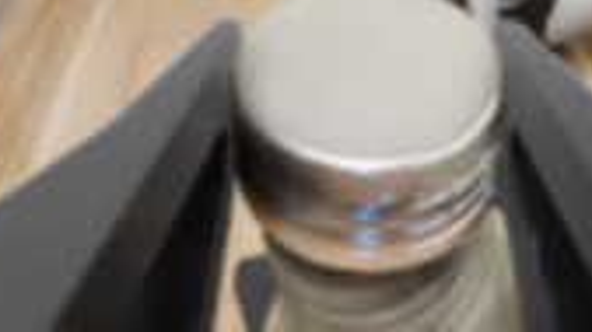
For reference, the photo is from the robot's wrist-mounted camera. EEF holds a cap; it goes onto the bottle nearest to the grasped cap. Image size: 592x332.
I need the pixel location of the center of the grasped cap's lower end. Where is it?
[366, 147]
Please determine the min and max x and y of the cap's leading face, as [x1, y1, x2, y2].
[235, 57, 499, 271]
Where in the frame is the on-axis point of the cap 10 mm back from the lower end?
[367, 96]
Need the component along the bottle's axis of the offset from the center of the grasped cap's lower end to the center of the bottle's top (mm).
10.2
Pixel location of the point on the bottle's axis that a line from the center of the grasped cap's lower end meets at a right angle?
[341, 131]
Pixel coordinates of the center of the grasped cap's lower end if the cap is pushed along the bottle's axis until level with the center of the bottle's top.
[382, 194]
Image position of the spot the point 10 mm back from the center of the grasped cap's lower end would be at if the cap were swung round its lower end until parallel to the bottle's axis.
[349, 98]
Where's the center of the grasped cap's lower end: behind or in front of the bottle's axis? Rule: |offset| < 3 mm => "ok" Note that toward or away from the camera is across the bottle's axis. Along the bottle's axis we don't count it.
in front
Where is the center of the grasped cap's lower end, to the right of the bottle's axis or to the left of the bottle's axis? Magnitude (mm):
2.8 mm right
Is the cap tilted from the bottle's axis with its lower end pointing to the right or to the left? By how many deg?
13.6° left
